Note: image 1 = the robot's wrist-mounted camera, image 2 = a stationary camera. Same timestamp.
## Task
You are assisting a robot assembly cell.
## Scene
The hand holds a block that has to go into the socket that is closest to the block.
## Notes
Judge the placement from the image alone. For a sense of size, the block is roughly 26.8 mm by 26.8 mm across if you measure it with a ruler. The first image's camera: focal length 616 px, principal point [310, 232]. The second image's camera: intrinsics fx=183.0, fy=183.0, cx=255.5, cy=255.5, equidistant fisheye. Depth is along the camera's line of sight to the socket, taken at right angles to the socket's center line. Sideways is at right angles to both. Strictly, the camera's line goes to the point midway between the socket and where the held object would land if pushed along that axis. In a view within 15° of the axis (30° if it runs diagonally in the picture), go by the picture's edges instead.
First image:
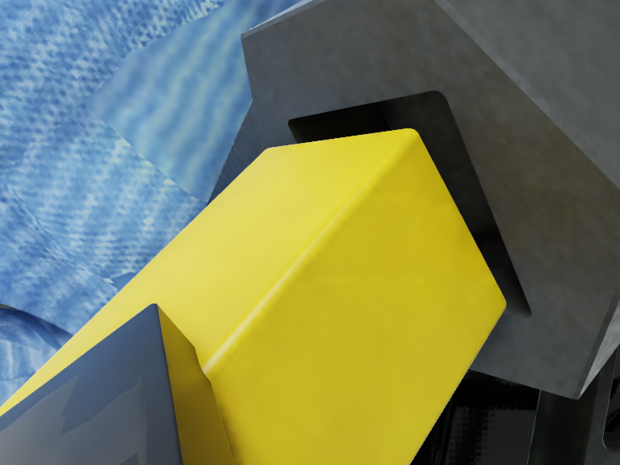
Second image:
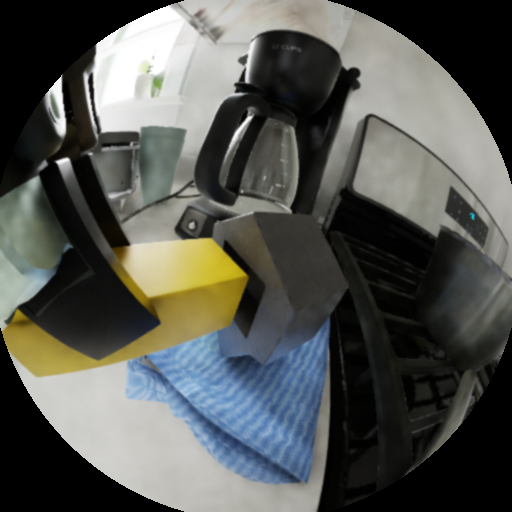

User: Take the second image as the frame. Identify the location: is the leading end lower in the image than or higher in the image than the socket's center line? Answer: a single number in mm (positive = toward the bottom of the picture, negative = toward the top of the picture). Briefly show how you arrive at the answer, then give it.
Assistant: Leading end at [221, 281], socket at [234, 289]
Gap along the axis ≈ 5.9 mm
Pushed straight in, it lands at [233, 279]
Its miss has a component of 10.5 px toward the top of the picture
Scale that way ≈ 2.35 px/mm
Offset = 10.5 / 2.35 = 4.5 mm
=> -4.5

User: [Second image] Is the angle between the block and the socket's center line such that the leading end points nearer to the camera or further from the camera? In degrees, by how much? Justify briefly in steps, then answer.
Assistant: If it were straight, the block would be seen about 68° from end-on
It's seen about 59° from end-on
Its back end leans 68 - 59 = 9° nearer to the camera, so its leading end points further from the camera
=> Further, 9°

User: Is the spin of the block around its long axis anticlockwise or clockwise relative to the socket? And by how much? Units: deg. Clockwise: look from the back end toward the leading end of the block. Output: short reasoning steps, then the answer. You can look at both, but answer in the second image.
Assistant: Across its leading end, its midline runs from [205, 262] to [240, 304]
Matched to the socket, that would run from [205, 263] to [240, 303]
So it's rolled about 2° clockwise
=> Clockwise, 2°

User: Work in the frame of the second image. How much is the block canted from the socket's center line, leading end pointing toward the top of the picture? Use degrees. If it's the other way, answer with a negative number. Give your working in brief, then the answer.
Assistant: Leading end at [221, 281]
20 mm back along its center line: [174, 292]
If it were straight, that would be at [172, 290]
The difference has a component of 2.4 px toward the bottom of the picture
At about 2.77 px/mm, that's 2.4 / 2.77 = 0.9 mm
Its back end leans asin(0.9 / 20) = 3° that way, so its leading end points toward the top of the picture
=> 3

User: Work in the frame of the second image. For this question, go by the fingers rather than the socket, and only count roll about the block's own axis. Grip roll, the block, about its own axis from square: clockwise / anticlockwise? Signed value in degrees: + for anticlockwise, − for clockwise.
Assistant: -2

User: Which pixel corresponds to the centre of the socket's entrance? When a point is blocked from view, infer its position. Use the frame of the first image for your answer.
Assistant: [398, 210]

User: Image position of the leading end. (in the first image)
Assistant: [382, 220]

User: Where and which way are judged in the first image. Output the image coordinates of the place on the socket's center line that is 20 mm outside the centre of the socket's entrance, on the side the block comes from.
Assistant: [297, 297]

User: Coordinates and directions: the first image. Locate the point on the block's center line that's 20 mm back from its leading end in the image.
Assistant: [288, 335]

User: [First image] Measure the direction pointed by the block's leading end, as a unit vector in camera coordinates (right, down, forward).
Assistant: [0.59, -0.67, 0.46]

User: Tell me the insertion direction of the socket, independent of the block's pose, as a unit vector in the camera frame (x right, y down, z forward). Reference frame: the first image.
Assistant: [0.70, -0.56, 0.45]

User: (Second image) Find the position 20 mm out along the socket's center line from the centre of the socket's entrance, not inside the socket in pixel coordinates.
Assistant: [189, 299]

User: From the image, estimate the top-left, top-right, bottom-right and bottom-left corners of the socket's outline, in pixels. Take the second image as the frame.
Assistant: [224, 238], [266, 285], [246, 339], [216, 292]

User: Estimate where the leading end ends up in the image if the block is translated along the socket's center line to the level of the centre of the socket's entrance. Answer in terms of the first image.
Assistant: [411, 195]

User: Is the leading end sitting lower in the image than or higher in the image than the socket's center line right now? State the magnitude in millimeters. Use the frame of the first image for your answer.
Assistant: Higher, 0.5 mm
